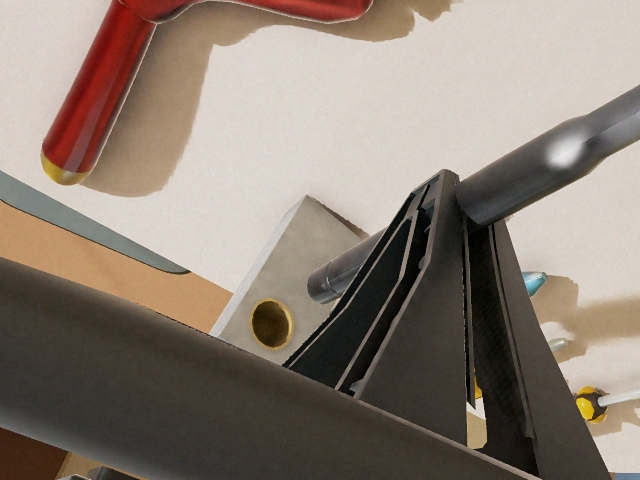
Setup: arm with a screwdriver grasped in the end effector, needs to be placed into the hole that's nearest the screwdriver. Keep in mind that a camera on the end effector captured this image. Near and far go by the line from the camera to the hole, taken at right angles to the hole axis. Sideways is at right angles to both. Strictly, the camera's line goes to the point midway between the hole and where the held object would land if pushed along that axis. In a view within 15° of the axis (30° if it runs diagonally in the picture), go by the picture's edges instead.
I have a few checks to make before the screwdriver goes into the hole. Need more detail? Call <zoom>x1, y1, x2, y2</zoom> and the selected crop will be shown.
<zoom>210, 230, 380, 400</zoom>
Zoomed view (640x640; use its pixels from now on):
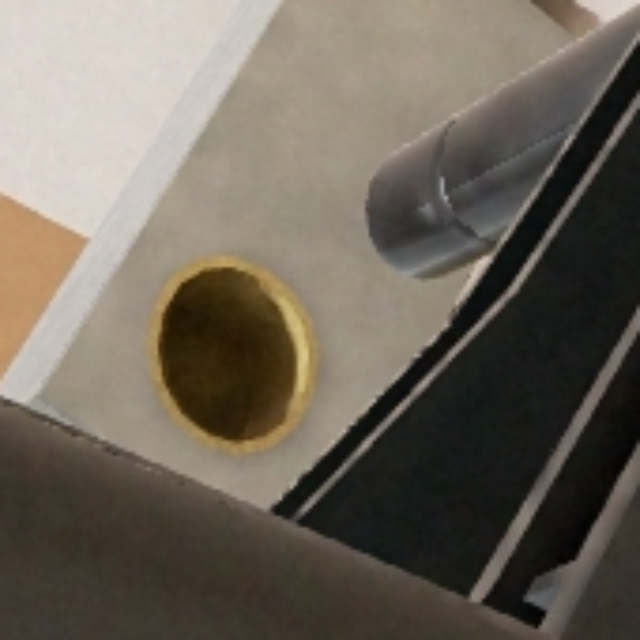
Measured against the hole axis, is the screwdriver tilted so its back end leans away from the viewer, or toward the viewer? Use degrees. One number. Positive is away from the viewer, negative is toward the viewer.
-9
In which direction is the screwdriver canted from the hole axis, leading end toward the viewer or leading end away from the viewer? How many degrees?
Away, 9°
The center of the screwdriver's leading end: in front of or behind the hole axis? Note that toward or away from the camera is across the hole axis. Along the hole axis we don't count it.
Behind
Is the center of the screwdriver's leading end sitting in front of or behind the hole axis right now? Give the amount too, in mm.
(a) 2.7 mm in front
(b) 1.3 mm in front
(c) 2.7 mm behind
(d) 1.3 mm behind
c
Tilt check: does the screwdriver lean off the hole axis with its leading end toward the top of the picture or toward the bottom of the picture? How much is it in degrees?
Up, 3°
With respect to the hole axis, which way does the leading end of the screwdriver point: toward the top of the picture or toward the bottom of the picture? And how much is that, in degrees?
Up, 3°
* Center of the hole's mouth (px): (233, 354)
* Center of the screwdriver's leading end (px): (417, 215)
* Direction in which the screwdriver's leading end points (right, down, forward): [-0.44, 0.30, 0.85]
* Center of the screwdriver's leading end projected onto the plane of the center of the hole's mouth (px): (247, 328)
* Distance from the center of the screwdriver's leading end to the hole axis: 2.9 mm
